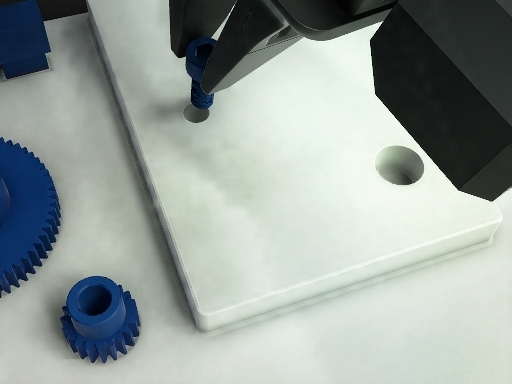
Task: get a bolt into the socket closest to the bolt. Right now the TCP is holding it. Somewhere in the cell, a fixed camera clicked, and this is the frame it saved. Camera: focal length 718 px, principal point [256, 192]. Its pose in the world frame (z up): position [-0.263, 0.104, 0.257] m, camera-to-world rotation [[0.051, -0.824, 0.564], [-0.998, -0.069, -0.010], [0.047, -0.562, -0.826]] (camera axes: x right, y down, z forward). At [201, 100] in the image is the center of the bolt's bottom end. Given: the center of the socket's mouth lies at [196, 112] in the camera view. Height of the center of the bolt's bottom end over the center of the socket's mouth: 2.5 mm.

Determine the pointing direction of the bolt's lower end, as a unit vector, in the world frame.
[0.16, 0.08, -0.98]

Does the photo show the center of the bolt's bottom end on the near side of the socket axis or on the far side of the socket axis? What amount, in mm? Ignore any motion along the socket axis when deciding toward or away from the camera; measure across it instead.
Far side, 3.6 mm

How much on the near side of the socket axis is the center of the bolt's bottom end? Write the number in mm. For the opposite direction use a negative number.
-3.6

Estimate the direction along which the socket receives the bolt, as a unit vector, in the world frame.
[0.00, 0.00, -1.00]

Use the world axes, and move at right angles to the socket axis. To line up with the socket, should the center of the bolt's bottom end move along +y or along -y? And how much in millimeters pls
+y, 1.7 mm

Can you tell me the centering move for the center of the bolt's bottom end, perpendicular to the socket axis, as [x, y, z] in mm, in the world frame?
[-3.8, 1.7, 0.0]

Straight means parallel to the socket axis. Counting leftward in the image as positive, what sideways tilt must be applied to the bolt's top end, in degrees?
3°

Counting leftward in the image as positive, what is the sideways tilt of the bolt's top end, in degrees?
-3°

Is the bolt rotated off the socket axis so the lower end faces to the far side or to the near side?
Far side

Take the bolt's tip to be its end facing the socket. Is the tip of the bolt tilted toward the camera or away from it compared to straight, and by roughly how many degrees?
Away from the camera, 10°
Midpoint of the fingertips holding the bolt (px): [202, 69]
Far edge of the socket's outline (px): [196, 102]
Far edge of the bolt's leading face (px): [201, 90]
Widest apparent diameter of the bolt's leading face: 23 px
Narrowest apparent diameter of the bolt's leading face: 19 px
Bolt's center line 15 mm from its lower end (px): [204, 76]
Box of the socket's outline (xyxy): [183, 103, 209, 122]
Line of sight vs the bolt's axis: 32 degrees
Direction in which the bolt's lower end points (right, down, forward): [-0.11, 0.42, 0.90]
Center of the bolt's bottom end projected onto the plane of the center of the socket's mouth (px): [202, 104]
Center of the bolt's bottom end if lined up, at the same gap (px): [196, 108]
